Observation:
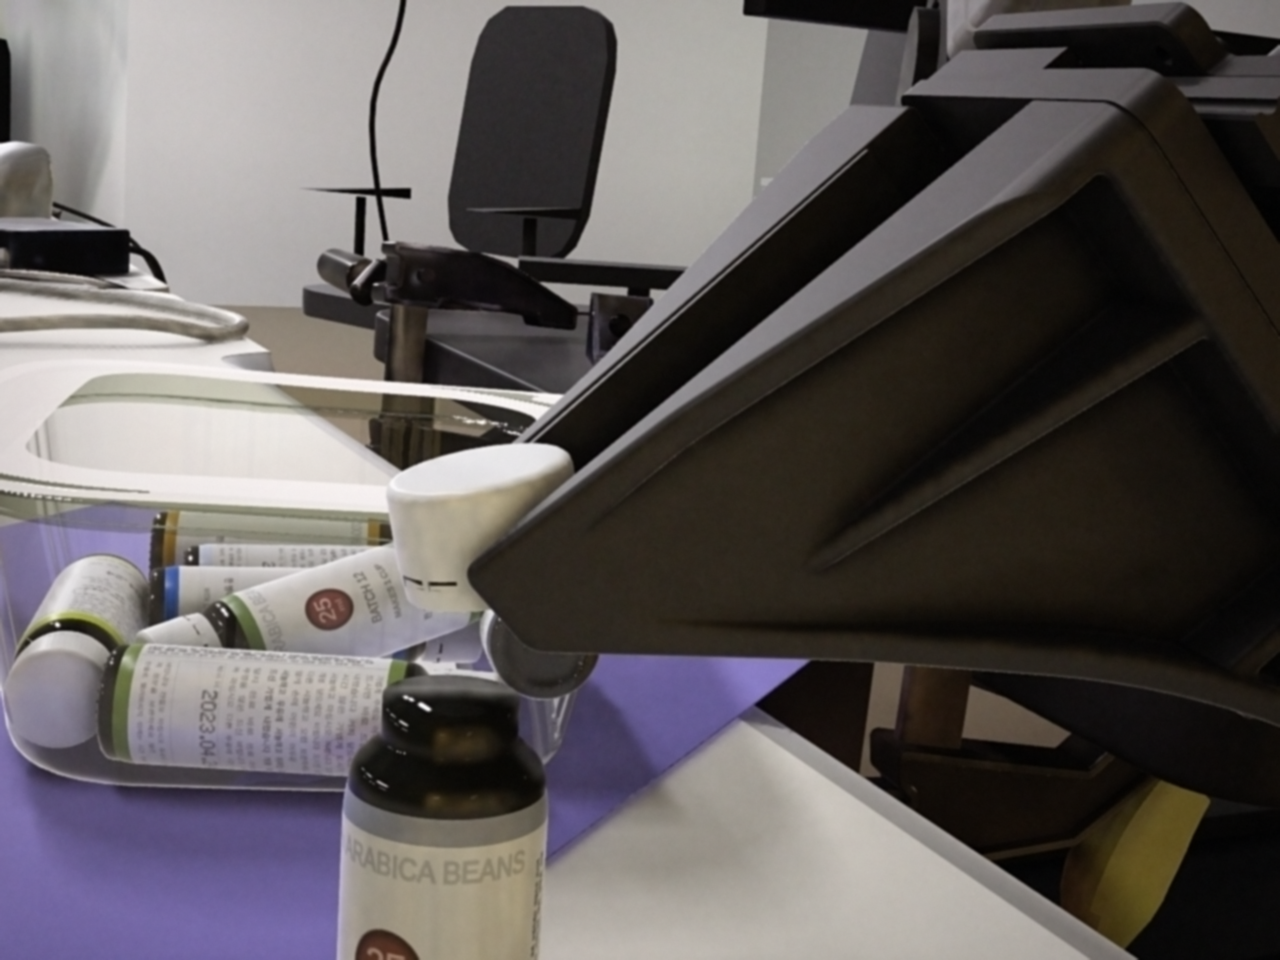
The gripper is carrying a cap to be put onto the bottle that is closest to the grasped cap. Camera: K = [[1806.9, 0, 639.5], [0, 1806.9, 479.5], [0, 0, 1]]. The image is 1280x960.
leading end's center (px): (498, 580)
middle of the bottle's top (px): (451, 695)
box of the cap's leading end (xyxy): [406, 550, 589, 613]
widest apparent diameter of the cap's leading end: 186 px
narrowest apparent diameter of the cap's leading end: 54 px
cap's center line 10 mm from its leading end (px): (482, 497)
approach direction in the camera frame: [-0.07, 0.98, 0.19]
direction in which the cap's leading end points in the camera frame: [0.15, 0.96, 0.25]
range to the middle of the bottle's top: 21.3 cm
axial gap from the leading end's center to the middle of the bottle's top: 14.6 mm
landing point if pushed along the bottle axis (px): (491, 702)

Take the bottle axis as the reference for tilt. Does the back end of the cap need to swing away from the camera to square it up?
Yes

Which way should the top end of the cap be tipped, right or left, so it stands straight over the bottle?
It should be tipped right.

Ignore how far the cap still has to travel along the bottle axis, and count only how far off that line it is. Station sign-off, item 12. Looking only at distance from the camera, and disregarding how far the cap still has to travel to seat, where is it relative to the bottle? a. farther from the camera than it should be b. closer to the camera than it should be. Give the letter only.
b

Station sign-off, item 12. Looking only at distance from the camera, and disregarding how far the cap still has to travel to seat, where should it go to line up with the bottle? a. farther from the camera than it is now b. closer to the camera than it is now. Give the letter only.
a
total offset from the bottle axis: 5.0 mm
